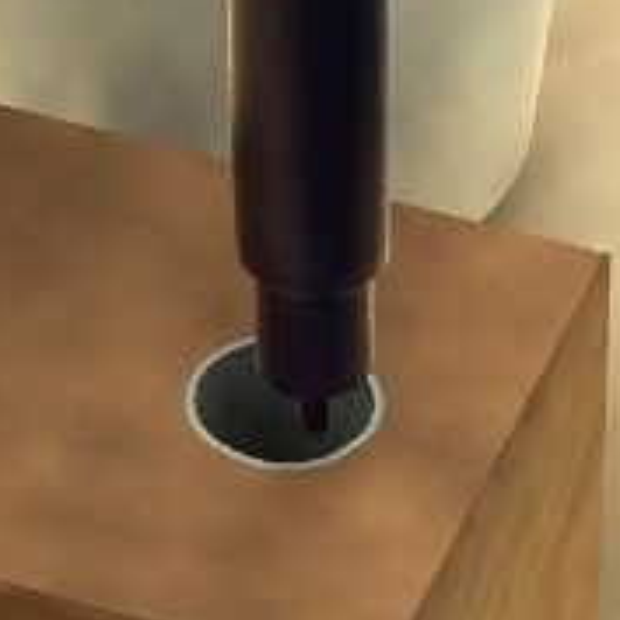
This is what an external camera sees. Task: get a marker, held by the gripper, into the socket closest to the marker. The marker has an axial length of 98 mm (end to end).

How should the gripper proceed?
Shift the marker 2.5 mm to the left and 5.1 mm away from the viewer. Then guide it straight in.
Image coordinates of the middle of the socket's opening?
(284, 400)
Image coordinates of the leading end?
(316, 430)
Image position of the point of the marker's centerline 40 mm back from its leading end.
(305, 36)
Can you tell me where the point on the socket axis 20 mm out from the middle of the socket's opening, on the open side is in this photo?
(280, 212)
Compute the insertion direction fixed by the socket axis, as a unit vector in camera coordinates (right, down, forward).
[0.00, 0.77, 0.63]
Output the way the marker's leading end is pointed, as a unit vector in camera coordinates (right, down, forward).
[0.01, 0.78, 0.62]
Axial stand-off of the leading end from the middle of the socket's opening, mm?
1.3 mm
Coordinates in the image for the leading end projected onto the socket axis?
(283, 388)
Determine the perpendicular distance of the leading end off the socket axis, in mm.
5.7 mm
